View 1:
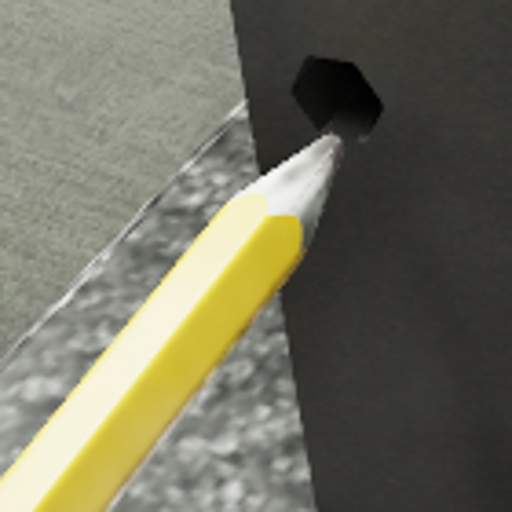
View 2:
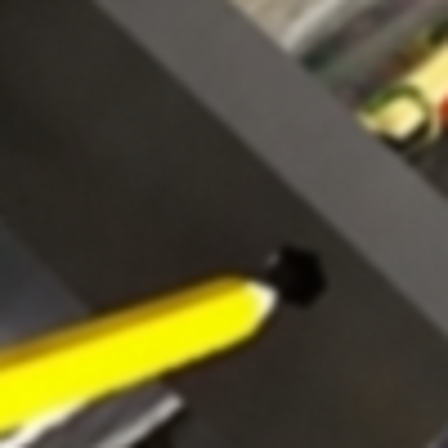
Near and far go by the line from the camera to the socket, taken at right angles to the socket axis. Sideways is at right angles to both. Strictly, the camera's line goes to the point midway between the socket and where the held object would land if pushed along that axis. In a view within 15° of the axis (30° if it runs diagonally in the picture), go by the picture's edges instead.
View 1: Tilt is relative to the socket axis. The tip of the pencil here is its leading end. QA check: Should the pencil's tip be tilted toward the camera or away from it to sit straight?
The tip should be tilted 10° away from the camera.
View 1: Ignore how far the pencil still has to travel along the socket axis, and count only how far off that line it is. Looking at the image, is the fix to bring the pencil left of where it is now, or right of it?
The fix is to bring it left.
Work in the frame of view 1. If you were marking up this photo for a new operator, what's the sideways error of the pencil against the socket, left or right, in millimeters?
Right, 2.1 mm
